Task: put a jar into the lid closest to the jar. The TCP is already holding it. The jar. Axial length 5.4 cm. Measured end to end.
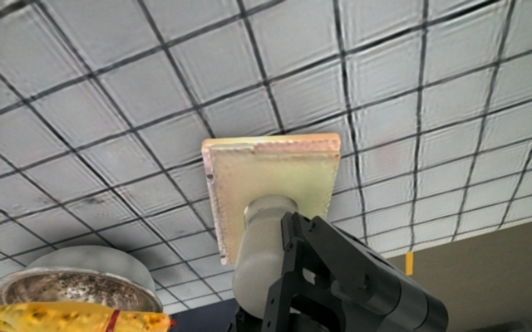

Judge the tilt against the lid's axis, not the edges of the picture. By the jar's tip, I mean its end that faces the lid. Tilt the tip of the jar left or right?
Left
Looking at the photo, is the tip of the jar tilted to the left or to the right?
To the right.
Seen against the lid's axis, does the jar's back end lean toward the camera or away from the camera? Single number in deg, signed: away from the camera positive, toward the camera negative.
-22
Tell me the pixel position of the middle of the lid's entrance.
(273, 225)
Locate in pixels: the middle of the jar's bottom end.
(274, 237)
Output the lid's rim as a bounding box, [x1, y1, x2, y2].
[246, 207, 299, 241]
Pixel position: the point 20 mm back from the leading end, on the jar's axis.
(273, 253)
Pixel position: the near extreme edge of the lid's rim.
(271, 207)
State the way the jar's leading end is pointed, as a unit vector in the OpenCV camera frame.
[0.04, -0.28, 0.96]
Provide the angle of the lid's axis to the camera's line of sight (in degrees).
52
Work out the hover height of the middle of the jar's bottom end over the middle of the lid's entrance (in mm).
10.8
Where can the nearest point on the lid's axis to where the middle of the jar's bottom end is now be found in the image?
(274, 237)
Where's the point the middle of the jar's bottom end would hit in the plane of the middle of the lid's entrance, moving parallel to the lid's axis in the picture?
(272, 225)
